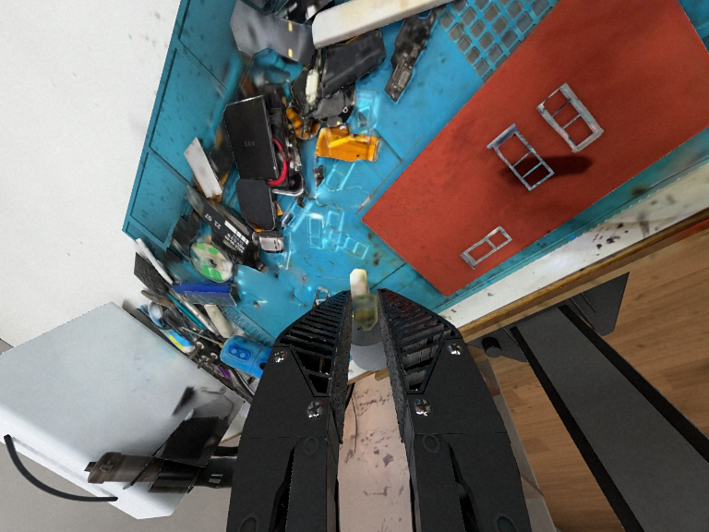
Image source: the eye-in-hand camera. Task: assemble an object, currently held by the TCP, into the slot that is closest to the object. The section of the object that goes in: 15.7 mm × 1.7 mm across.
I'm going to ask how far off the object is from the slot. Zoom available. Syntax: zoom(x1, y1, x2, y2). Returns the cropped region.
zoom(290, 230, 420, 360)
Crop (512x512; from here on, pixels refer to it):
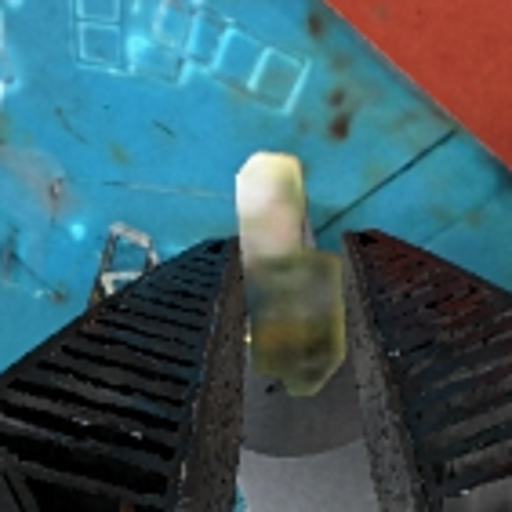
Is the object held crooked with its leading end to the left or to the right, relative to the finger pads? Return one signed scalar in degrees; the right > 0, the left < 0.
7
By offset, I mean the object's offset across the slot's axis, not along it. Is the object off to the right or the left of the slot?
It's off to the left.
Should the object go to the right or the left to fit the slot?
It should go to the right.
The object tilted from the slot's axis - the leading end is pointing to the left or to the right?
Left
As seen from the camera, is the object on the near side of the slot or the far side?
near
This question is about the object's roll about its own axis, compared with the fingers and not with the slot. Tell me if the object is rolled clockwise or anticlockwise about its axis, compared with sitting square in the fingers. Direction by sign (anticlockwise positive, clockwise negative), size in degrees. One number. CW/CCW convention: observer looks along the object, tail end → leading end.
4
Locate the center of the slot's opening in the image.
(311,378)
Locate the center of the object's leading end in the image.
(307,394)
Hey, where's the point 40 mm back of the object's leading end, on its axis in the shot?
(260,185)
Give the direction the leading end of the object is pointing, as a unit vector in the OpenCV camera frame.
[0.20, 0.88, 0.43]
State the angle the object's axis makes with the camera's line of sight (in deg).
47°
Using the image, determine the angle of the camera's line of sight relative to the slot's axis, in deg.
52°
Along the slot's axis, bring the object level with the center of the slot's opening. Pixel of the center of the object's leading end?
(309,399)
